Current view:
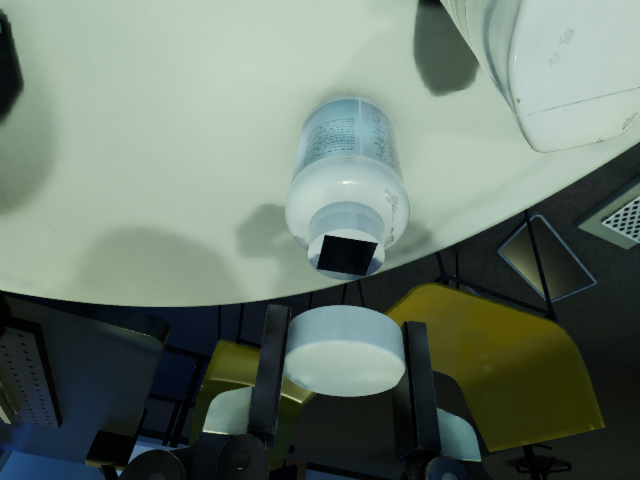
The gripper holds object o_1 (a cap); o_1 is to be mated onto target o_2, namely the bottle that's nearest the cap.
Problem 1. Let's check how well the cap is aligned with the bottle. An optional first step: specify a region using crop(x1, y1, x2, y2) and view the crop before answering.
crop(200, 170, 450, 420)
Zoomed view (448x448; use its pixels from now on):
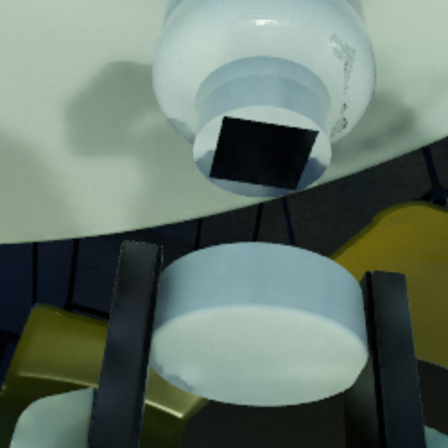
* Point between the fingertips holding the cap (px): (258, 275)
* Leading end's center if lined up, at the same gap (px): (259, 295)

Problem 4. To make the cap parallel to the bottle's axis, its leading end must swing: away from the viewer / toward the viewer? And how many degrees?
0 degrees

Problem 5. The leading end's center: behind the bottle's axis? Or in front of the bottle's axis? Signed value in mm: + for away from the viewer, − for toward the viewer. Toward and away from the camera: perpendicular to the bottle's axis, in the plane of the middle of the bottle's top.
2.1

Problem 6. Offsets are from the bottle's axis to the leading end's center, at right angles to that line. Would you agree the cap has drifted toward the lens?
No
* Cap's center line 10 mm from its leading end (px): (256, 351)
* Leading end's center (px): (257, 301)
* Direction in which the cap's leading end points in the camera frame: [0.06, -0.71, 0.70]
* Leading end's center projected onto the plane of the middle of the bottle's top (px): (259, 161)
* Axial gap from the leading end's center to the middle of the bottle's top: 35.4 mm
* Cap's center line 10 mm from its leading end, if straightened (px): (256, 351)
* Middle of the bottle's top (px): (261, 155)
